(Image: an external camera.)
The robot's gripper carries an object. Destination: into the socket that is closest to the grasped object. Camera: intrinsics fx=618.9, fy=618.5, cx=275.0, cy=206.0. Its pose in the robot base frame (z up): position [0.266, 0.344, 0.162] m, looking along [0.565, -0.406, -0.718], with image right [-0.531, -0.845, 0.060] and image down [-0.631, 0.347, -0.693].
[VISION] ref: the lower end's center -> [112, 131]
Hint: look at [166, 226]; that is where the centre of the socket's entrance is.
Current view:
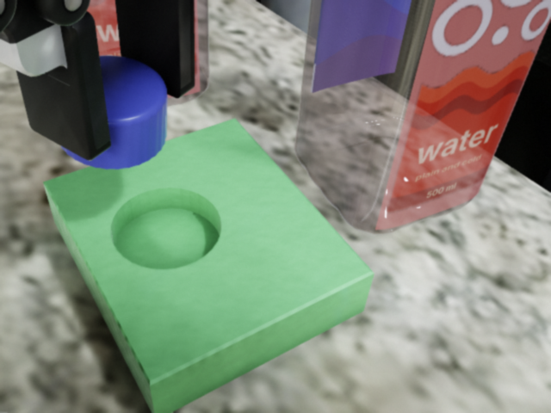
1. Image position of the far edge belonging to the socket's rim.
[160, 188]
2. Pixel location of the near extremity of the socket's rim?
[173, 268]
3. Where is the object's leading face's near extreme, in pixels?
[116, 169]
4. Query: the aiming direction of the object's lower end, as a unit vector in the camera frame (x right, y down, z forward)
[-0.17, 0.66, 0.73]
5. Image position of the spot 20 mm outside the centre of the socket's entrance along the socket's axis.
[162, 180]
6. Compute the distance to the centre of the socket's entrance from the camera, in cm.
20.0 cm
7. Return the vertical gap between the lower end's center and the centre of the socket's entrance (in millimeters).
31 mm
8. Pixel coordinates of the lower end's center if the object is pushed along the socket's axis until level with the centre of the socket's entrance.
[124, 204]
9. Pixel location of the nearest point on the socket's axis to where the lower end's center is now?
[159, 153]
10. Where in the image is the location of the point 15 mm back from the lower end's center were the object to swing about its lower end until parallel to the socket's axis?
[105, 88]
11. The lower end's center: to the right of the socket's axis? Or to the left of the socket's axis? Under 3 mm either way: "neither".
Left
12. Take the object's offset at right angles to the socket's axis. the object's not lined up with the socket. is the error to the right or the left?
to the left
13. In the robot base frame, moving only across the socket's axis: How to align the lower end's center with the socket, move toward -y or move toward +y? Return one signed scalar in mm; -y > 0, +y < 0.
8
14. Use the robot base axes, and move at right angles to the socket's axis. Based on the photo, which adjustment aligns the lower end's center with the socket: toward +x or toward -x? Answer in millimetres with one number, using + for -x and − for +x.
15
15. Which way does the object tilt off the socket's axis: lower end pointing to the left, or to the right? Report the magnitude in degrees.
Left, 5.9°
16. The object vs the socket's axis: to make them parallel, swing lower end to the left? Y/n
No
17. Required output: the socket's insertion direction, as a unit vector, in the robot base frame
[0.00, 0.00, -1.00]
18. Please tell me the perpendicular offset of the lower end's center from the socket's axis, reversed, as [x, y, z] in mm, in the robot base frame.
[-15.1, -7.8, 0.0]
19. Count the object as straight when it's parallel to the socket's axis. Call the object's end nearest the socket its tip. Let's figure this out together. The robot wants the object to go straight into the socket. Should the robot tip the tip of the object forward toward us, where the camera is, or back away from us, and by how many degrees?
Forward toward us, 3.2 degrees.
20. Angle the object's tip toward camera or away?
toward
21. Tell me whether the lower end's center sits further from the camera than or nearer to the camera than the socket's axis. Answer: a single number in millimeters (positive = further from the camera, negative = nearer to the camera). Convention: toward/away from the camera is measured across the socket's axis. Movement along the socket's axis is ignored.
12
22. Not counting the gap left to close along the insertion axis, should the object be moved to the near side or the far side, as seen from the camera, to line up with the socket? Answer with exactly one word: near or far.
near
